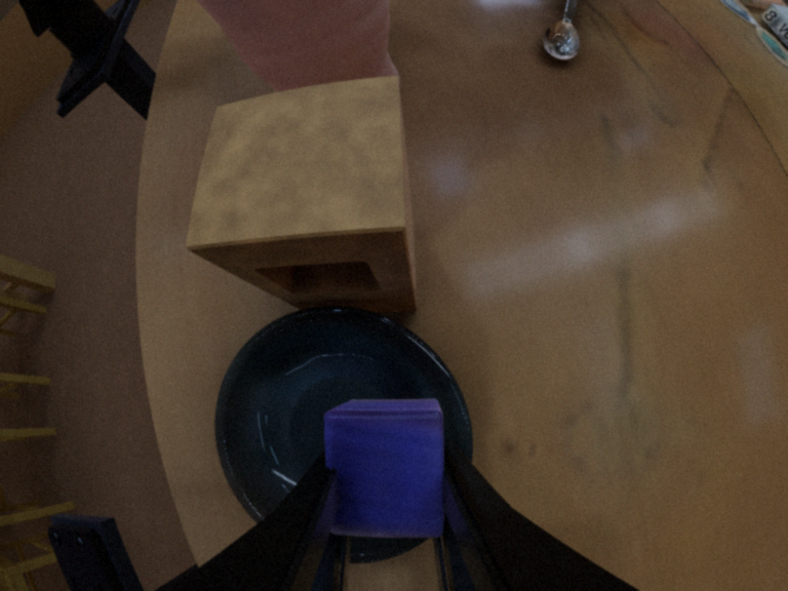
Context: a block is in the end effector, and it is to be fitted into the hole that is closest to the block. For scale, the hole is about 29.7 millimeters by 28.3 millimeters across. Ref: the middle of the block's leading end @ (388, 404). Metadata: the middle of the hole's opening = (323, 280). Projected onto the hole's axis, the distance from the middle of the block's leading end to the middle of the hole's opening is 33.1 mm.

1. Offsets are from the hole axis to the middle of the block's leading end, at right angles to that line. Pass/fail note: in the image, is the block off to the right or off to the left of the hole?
Off to the right
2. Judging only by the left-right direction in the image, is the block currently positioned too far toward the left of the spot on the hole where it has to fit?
No
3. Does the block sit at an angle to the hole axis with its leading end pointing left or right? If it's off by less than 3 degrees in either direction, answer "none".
none
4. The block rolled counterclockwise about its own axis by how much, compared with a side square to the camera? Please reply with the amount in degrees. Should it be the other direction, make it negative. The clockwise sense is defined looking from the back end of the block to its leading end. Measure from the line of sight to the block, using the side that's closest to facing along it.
+6
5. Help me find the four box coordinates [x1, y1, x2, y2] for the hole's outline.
[252, 261, 382, 294]
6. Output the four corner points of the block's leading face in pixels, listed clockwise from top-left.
(321, 411), (348, 398), (438, 397), (443, 410)
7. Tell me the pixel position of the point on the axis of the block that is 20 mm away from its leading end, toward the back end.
(389, 477)
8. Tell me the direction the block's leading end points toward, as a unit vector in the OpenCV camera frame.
[-0.02, -0.98, 0.19]
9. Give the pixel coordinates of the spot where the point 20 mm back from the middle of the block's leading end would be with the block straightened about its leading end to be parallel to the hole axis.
(390, 478)
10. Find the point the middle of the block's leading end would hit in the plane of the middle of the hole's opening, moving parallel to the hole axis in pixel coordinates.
(385, 279)
